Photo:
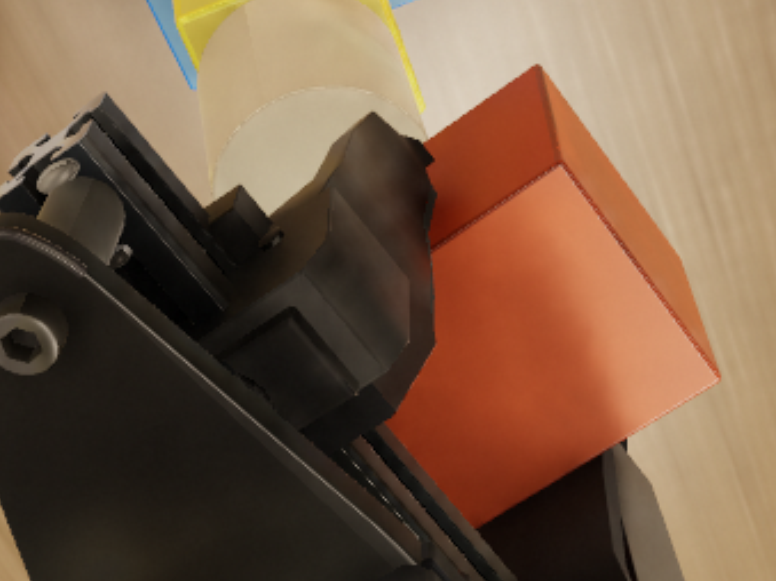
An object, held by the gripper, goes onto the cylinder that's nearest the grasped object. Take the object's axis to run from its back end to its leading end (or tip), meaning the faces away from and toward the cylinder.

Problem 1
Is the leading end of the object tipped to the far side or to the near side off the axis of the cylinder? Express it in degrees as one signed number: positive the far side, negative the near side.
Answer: 12
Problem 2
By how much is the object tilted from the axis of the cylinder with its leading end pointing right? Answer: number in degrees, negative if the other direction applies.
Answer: 6
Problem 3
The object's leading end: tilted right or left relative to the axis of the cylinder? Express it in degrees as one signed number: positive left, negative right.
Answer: -6
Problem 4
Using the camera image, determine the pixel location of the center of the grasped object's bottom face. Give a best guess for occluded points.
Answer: (395, 306)
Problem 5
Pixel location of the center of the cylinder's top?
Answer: (324, 187)
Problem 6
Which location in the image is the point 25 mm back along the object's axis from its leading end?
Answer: (396, 410)
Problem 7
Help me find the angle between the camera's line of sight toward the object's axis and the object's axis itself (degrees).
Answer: 26°
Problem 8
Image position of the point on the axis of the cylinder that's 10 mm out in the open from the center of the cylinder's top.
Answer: (334, 228)
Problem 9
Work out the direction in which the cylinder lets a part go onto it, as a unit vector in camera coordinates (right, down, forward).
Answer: [-0.10, -0.57, 0.82]
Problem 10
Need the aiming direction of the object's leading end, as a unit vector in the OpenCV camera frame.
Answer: [0.06, -0.42, 0.90]
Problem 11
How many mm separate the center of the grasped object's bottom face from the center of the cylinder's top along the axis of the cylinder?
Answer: 30 mm
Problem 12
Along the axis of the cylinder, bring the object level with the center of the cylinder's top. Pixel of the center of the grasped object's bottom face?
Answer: (360, 175)
